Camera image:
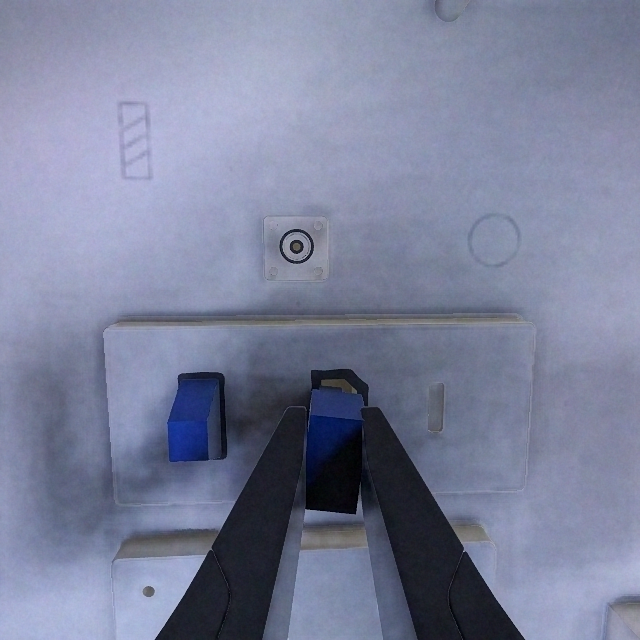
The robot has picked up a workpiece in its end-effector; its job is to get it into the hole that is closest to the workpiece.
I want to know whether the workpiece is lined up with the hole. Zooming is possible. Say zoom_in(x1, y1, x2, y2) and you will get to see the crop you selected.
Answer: zoom_in(260, 340, 410, 490)
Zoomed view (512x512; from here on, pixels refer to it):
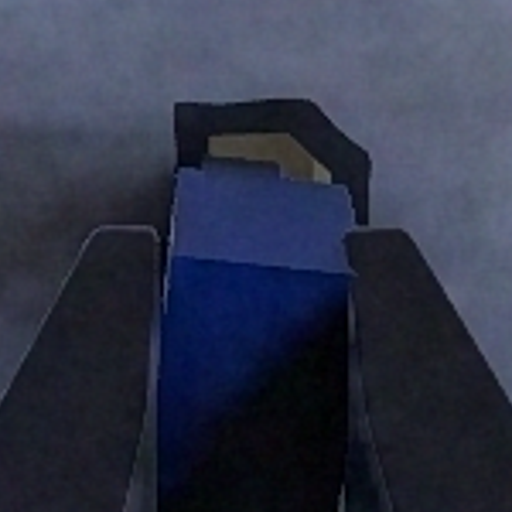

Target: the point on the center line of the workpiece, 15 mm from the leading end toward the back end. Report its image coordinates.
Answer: (246, 344)

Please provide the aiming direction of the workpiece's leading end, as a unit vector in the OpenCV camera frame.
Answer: [0.01, -0.16, 0.99]

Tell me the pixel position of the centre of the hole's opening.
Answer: (267, 248)

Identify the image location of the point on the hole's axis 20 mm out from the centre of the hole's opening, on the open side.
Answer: (300, 349)

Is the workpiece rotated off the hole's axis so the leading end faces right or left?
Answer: right

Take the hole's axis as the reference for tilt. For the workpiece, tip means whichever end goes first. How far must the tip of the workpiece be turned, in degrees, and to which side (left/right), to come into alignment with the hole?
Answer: 5 degrees, left

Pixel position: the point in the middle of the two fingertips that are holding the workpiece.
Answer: (230, 274)

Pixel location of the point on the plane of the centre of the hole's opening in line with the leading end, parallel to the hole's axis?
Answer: (238, 249)

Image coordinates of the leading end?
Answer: (242, 261)

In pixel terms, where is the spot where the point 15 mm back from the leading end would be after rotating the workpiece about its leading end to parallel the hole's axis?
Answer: (262, 337)

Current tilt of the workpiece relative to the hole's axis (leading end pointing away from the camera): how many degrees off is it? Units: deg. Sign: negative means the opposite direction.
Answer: -1

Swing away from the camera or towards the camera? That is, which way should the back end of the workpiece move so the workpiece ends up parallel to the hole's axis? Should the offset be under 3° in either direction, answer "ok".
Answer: ok
